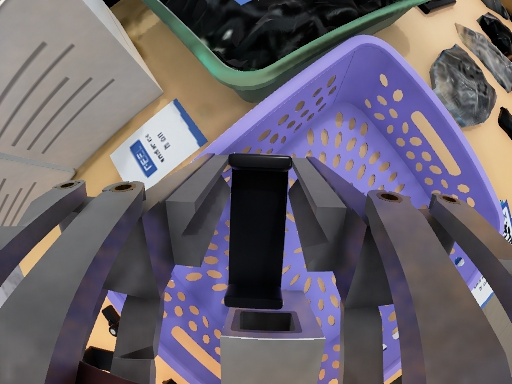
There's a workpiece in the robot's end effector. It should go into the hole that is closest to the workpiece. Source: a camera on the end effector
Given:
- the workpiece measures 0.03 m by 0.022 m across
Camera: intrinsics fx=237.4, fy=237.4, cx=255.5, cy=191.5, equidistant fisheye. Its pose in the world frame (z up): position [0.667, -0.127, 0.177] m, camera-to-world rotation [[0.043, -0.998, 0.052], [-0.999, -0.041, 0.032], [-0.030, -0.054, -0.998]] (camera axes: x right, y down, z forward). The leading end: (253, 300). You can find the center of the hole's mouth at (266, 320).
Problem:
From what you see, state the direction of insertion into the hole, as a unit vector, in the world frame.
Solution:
[-1.00, 0.00, 0.00]

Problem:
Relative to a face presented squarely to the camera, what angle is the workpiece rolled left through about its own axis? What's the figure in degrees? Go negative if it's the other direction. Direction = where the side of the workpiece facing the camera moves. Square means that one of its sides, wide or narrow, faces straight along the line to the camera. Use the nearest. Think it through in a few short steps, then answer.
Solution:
Across its leading end, its midline runs from (226, 298) to (281, 301)
Square to the camera, that would run from (226, 298) to (281, 301)
So it's rolled about 0°
=> 0

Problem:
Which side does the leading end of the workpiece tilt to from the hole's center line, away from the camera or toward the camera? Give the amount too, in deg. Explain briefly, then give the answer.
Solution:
If it were straight, the workpiece would be seen about 67° from end-on
It's seen about 62° from end-on
Its rear end leans 67 - 62 = 5° toward the camera, so its leading end points away from the camera
=> Away, 5°

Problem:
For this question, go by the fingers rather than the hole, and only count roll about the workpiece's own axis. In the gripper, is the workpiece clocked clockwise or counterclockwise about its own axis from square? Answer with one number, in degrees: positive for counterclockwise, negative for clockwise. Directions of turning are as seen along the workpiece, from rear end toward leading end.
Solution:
1

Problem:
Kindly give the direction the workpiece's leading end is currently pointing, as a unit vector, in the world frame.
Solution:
[-1.00, 0.01, -0.08]

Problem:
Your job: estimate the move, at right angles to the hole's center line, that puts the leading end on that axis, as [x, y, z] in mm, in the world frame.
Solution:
[0.0, -7.5, -1.4]

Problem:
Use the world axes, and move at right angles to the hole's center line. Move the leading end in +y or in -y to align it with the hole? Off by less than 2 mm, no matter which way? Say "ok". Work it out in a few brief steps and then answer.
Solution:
Move right ≈ 7.5 mm, along [0.00, -1.00, 0.01]
Move away from the camera ≈ 1.5 mm, along [0.00, -0.01, -1.00]
y: 7.5 × -1.0 + 1.5 × -0.01 = -7.5 mm
=> -y

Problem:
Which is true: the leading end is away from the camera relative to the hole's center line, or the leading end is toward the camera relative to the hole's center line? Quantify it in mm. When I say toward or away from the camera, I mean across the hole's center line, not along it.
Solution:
Toward, 1.5 mm

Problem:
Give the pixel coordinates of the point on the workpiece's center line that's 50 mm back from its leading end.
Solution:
(258, 208)

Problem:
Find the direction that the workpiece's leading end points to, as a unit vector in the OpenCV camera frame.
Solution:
[-0.05, 1.00, 0.03]

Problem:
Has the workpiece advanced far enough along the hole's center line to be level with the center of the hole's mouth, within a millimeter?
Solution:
No

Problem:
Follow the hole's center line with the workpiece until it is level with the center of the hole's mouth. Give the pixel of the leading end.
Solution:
(252, 321)

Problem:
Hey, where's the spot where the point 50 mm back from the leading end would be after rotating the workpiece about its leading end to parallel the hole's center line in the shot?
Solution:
(257, 208)
